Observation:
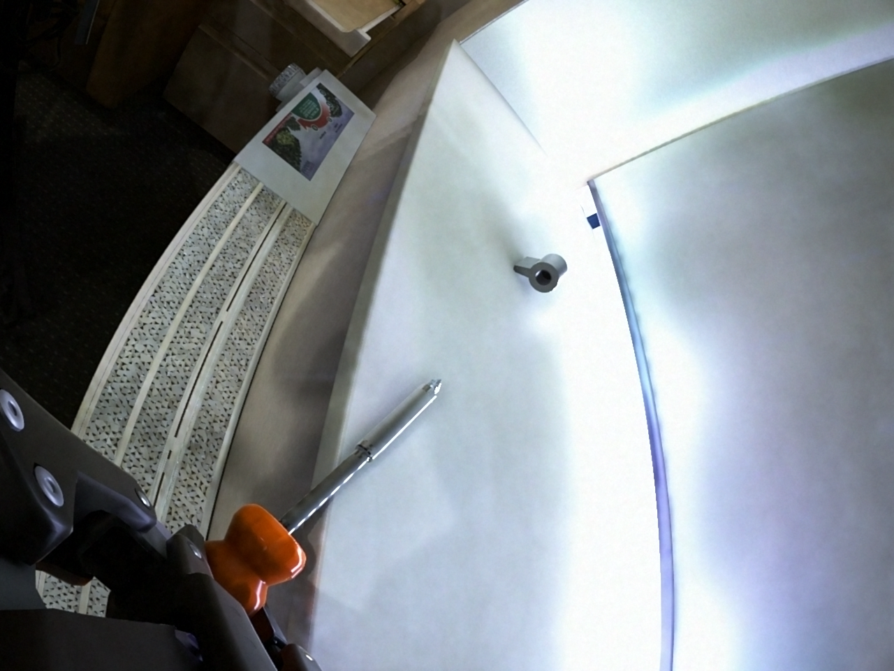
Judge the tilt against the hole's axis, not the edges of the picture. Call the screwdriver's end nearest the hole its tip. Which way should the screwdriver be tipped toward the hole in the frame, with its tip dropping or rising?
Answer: dropping
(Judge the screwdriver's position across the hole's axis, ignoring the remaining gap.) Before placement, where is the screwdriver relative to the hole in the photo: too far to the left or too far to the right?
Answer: It's too far to the left.
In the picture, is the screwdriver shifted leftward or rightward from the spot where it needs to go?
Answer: It's shifted leftward.
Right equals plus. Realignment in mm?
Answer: 4.6 mm
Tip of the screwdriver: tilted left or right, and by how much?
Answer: Right by 4°
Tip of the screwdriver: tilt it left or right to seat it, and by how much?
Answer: Left by 4°
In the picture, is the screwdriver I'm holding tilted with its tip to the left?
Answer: No
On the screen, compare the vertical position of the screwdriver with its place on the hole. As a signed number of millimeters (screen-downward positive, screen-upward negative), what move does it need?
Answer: -6.0 mm
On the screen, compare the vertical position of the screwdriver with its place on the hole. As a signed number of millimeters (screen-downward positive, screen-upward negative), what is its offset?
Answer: +6.0 mm
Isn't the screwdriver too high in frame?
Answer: No
